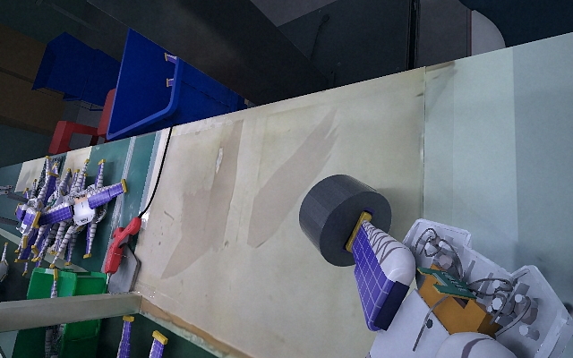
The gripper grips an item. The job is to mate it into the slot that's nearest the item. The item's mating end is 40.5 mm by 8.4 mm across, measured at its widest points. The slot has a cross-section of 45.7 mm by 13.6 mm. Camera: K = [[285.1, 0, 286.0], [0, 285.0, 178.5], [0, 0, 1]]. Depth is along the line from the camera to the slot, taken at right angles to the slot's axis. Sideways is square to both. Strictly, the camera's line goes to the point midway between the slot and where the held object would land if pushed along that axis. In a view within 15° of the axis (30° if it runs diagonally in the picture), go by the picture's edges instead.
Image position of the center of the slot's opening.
x=357, y=231
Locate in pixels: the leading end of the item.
x=357, y=230
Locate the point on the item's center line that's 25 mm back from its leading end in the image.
x=362, y=238
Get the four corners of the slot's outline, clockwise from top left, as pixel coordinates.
x=364, y=209, x=373, y=212, x=351, y=251, x=341, y=249
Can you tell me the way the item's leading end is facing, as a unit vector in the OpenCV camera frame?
[0.07, -0.11, 0.99]
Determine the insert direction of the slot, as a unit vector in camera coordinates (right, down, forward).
[-0.38, -0.36, 0.85]
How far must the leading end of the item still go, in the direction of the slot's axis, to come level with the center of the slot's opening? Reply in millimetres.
3 mm
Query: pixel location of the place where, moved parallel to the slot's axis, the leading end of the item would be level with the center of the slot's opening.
x=355, y=229
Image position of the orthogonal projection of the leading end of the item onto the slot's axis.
x=359, y=232
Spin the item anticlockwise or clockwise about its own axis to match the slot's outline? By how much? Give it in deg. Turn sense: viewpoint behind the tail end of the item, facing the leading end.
2 degrees clockwise
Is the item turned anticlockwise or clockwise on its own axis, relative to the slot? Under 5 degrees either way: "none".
none
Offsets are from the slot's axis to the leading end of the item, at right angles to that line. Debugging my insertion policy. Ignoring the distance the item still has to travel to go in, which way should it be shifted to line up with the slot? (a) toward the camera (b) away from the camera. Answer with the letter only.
b
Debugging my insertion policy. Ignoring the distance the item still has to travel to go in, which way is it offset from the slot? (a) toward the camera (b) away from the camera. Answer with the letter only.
a
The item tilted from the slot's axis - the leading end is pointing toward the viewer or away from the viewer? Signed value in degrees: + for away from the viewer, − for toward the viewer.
30
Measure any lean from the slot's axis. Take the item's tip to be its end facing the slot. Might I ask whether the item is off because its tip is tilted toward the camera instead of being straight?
No
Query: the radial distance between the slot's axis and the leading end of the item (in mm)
3
